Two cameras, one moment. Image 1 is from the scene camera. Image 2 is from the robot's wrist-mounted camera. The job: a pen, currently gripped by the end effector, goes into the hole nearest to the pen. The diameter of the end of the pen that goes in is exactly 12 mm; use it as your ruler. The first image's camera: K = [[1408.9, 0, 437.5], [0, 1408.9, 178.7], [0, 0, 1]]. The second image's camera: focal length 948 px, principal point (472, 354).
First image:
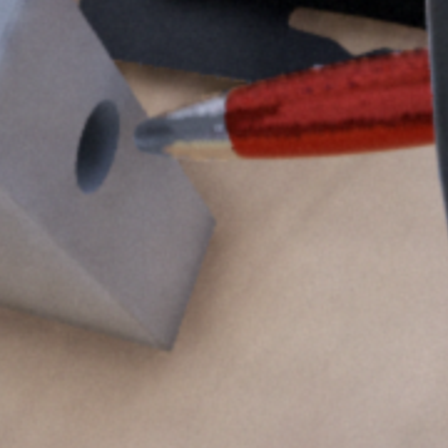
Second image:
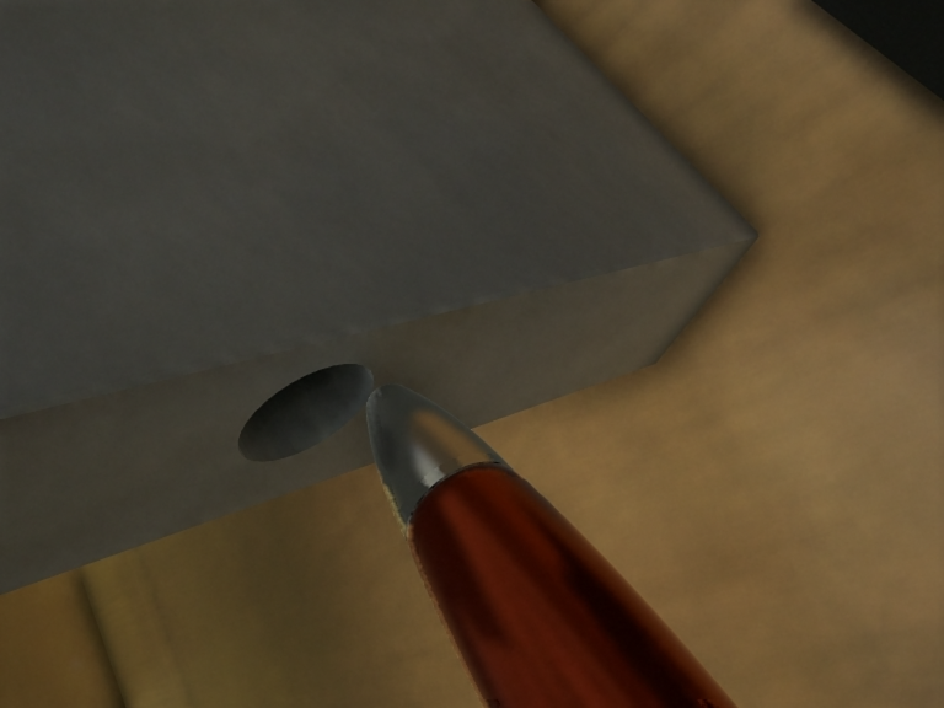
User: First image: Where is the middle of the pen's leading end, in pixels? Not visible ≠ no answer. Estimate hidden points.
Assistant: (138, 138)
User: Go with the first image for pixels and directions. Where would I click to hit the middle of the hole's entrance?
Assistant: (98, 146)
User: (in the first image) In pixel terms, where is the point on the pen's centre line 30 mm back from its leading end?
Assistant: (343, 108)
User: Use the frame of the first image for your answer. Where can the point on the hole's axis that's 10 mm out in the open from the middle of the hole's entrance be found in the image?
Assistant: (167, 163)
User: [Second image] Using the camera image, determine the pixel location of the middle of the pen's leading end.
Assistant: (385, 399)
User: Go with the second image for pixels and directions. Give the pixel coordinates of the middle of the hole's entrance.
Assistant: (308, 414)
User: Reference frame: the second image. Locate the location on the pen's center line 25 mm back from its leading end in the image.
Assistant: (533, 609)
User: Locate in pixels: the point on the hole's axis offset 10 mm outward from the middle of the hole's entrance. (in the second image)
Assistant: (366, 505)
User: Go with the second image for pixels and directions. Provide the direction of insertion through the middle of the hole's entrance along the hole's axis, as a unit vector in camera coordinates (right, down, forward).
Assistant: [-0.55, -0.74, 0.39]
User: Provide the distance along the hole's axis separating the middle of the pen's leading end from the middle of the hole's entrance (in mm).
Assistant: 3 mm
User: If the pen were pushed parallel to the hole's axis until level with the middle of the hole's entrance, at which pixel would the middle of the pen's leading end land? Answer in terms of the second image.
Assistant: (367, 373)
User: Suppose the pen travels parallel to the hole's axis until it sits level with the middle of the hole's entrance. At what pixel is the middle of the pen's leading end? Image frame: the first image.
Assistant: (118, 133)
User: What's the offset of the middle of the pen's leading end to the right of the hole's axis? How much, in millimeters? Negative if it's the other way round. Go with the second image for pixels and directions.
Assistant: 6
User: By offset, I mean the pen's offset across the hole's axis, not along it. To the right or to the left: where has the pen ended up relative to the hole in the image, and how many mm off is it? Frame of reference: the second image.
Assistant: To the right, 6 mm
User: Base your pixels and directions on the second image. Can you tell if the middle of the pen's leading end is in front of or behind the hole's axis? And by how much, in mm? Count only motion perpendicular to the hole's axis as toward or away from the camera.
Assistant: 0 mm
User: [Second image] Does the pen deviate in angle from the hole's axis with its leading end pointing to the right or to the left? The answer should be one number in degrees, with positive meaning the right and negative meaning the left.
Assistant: 0
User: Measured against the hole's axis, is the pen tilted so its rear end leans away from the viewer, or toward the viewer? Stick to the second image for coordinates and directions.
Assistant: Toward
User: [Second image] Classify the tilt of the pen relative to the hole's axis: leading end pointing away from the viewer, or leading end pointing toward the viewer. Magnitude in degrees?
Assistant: Away, 21°
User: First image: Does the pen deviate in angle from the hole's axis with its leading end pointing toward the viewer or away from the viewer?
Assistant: Away
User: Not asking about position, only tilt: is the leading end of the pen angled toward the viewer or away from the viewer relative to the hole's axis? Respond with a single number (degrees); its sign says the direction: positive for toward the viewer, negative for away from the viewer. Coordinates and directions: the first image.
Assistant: -7
